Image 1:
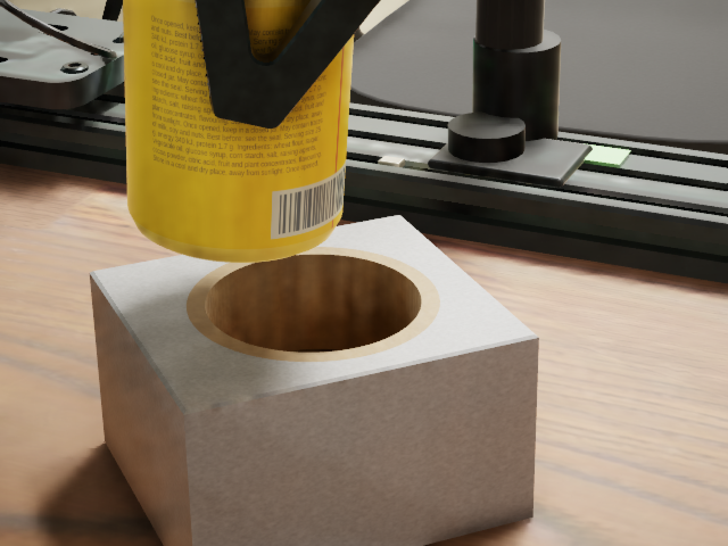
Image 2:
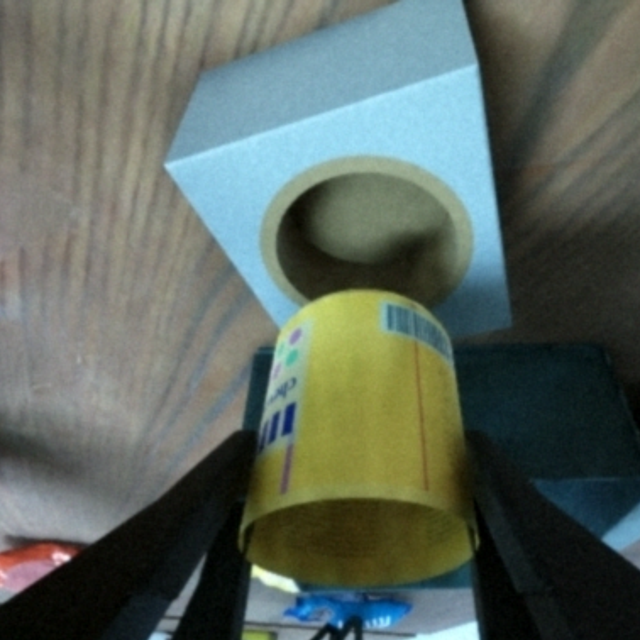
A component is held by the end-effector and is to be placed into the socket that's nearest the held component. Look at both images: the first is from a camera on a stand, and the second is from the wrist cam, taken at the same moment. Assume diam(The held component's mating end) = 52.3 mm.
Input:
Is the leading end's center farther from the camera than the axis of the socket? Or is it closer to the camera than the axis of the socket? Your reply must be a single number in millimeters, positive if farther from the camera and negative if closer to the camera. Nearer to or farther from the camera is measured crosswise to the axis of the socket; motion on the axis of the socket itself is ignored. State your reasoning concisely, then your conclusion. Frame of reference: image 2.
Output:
Image 2: leading end at (364, 347), socket at (367, 255)
Image 1: leading end at (235, 225), socket at (313, 300)
Let g be the gap along the axis, d the offset away from image 2's camera, and s the offset to the right in image 2
s ≈ -0.6 mm
In image 2 it looks 26.7 mm out along the axis: 0.64 g + 0.77 d = 26.7
In image 1 it looks 18.3 mm out along the axis: 0.9 g - 0.01 d - 0.44 s = 18.3
Solving: g = 20.2 mm, d = 17.9 mm
Answer: +17.9
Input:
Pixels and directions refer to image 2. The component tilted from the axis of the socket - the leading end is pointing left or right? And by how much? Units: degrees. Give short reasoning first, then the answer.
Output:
Leading end at (364, 347)
50 mm back along its center line: (361, 496)
If it were straight, that would be at (363, 502)
The difference has a component of 2.2 px left
At about 4.1 px/mm, that's 2.2 / 4.1 = 0.5 mm
Its back end leans asin(0.5 / 50) = 1° that way, so its leading end points right
Answer: Right, 1°
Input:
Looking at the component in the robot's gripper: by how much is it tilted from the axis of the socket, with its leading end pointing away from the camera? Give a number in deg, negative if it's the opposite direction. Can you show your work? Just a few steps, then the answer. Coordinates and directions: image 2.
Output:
If it were straight, the component would be seen about 50° from end-on
It's seen about 46° from end-on
Its back end leans 50 - 46 = 4° closer to the camera, so its leading end points farther from the camera
Answer: +4
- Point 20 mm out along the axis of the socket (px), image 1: (310, 224)
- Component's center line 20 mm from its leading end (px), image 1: (236, 145)
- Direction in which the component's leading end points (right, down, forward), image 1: [-0.05, 0.91, 0.41]
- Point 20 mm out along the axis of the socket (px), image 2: (367, 304)
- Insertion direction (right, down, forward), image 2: [-0.03, -0.83, 0.55]
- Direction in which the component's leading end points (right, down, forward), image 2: [-0.02, -0.80, 0.61]
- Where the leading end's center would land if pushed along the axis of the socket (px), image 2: (365, 299)
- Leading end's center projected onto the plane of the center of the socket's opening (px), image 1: (238, 302)
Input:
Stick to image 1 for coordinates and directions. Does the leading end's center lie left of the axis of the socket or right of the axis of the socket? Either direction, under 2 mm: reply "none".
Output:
Left
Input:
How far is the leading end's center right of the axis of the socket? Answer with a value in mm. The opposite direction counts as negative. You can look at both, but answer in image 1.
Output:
-17.9
